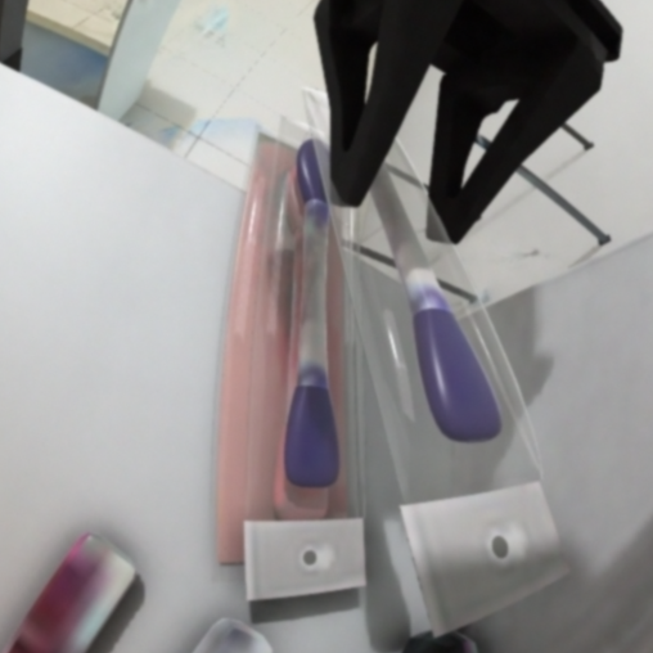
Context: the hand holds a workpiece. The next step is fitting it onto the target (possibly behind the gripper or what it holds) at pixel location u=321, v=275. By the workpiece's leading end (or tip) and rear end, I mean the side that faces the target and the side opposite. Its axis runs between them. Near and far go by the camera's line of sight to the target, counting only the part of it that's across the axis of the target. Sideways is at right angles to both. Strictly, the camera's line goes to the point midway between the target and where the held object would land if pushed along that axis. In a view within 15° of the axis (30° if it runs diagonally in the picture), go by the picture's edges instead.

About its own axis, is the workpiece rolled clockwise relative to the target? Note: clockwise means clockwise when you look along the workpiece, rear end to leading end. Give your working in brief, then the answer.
Across its leading end, its midline runs from x=328, y=235 to x=448, y=272
Matched to the target, that would run from x=328, y=233 to x=449, y=273
So it's rolled about 2° counterclockwise
Answer: No
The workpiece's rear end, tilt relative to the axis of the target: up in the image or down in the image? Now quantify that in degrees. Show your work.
Leading end at x=394, y=254
10 mm back along its center line: x=414, y=231
If it were straight, that would be at x=418, y=239
The difference has a component of 8.8 px up in the image
At about 3.56 px/mm, that's 8.8 / 3.56 = 2.5 mm
Its rear end leans asin(2.5 / 10) = 14° that way, so its leading end points down in the image
Answer: Up, 14°
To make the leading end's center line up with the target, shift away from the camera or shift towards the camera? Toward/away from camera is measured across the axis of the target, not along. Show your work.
Leading end at x=394, y=254, target at x=321, y=275
Gap along the axis ≈ 36.9 mm
Pushed straight on, it lands at x=325, y=301
Its miss has a component of 12.7 px towards the camera
Scale that way ≈ 2.06 px/mm
Offset = 12.7 / 2.06 = 6.2 mm
Answer: Away
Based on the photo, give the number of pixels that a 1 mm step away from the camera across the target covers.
2.0
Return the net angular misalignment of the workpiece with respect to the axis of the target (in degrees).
16°
